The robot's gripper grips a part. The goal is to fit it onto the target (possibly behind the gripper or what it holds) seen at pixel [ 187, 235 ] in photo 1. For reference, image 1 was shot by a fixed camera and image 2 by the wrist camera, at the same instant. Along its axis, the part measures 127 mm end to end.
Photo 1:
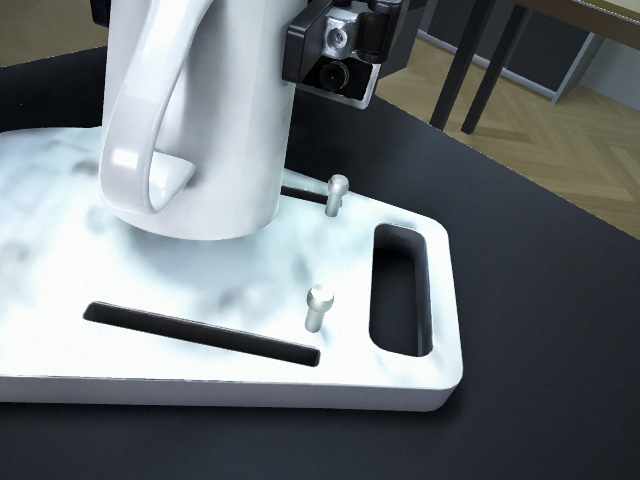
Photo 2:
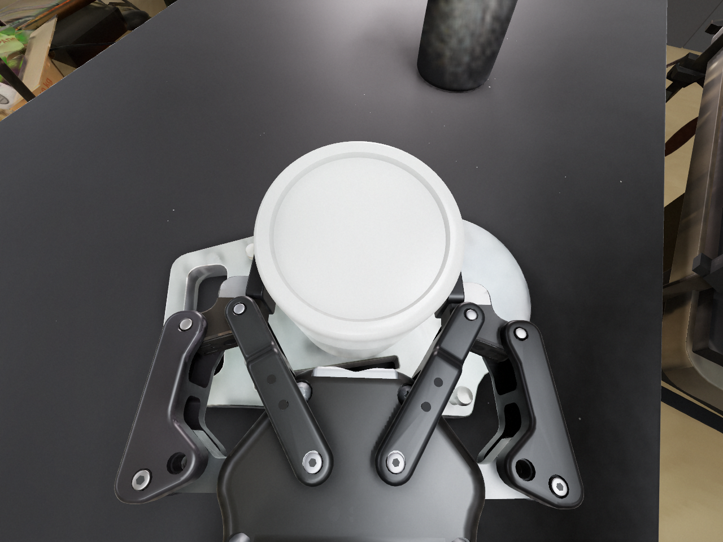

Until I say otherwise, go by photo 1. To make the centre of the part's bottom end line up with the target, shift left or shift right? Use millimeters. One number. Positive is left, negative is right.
2.3

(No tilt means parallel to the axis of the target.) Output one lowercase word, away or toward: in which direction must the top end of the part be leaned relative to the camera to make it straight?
toward

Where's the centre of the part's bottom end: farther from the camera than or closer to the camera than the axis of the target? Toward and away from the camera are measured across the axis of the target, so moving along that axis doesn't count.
farther

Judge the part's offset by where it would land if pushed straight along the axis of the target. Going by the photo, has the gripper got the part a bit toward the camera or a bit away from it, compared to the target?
A bit away from the camera, 7.9 mm.

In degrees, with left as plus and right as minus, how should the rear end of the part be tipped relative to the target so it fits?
+5.2°

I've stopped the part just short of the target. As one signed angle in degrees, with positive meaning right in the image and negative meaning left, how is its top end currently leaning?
5.2°
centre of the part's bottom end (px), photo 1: (192, 194)
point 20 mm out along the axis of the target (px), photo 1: (187, 205)
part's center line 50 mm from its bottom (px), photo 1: (203, 92)
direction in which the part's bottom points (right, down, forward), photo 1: [-0.23, 0.84, 0.50]
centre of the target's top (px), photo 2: (352, 296)
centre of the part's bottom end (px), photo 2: (354, 296)
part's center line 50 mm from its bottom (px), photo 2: (355, 281)
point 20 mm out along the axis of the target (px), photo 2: (352, 285)
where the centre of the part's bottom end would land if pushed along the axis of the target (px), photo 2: (354, 306)
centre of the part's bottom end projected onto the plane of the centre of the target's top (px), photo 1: (192, 225)
